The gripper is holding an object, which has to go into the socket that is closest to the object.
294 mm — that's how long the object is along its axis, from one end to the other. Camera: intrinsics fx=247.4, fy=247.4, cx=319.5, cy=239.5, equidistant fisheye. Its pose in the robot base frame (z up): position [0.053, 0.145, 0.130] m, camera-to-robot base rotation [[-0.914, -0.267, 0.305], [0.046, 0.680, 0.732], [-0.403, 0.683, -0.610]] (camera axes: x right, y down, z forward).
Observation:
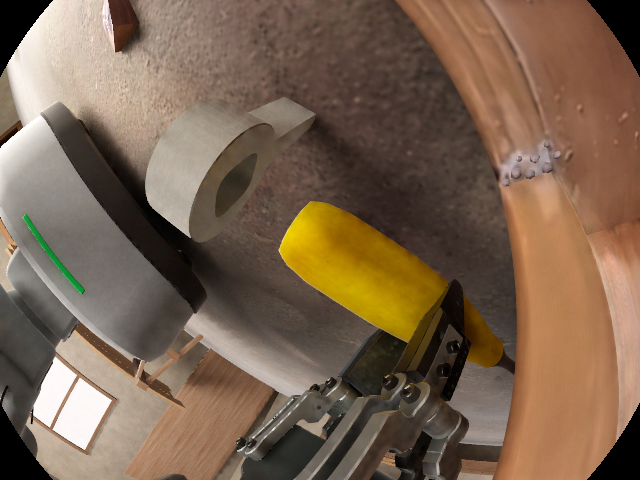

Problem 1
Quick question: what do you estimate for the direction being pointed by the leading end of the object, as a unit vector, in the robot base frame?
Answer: [0.89, -0.45, 0.00]
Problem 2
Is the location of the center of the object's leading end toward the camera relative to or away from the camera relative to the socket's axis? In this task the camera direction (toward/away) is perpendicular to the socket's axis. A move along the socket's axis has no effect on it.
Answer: Toward
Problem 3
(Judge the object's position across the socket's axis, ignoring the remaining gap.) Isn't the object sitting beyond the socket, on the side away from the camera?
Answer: No
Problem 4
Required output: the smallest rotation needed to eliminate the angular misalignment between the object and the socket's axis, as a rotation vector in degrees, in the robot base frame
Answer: [0, 0, 0]
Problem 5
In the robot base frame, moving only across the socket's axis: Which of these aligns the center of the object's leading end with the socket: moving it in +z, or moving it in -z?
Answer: -z
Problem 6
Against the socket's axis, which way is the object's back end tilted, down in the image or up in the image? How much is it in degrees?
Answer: 0°
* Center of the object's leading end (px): [292, 224]
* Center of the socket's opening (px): [236, 185]
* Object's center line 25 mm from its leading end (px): [340, 255]
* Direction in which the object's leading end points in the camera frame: [-0.84, -0.54, -0.06]
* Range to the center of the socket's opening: 12.5 cm
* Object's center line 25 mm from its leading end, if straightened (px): [340, 255]
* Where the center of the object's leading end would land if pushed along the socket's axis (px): [229, 183]
